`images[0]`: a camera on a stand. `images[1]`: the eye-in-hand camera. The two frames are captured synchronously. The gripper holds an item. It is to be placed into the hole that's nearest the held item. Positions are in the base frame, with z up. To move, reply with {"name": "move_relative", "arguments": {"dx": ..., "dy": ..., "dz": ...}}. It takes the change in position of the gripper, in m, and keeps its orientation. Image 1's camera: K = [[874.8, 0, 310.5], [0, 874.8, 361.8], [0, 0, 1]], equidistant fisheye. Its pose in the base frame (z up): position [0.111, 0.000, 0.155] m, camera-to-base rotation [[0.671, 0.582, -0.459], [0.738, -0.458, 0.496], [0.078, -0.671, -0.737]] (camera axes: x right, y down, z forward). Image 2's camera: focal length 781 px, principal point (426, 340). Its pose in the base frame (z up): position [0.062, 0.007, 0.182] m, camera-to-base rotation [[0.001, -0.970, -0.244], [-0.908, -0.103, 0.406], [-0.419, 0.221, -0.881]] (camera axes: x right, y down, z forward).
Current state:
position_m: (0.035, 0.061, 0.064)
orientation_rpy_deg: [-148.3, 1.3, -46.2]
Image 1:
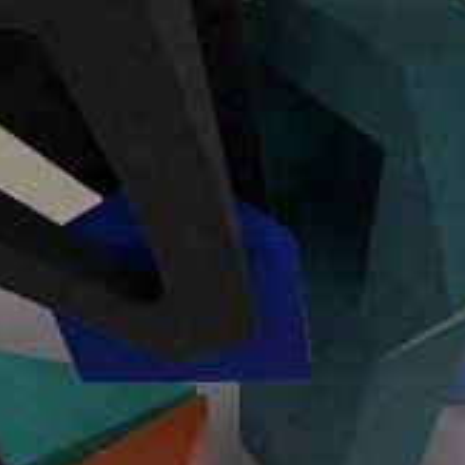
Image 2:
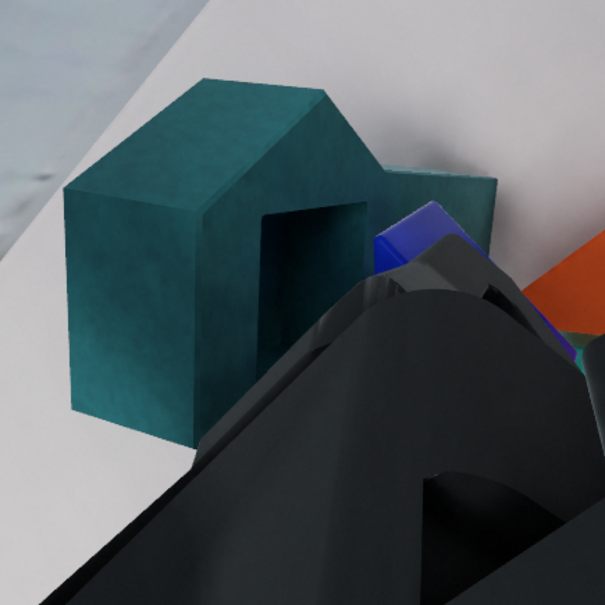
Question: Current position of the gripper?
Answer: (0.035, 0.061, 0.064)

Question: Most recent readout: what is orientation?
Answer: [-148.3, 1.3, -46.2]

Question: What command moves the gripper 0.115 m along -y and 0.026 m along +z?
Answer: {"name": "move_relative", "arguments": {"dx": 0.000, "dy": -0.115, "dz": 0.026}}

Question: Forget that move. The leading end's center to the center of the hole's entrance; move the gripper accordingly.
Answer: {"name": "move_relative", "arguments": {"dx": 0.001, "dy": 0.010, "dz": 0.011}}
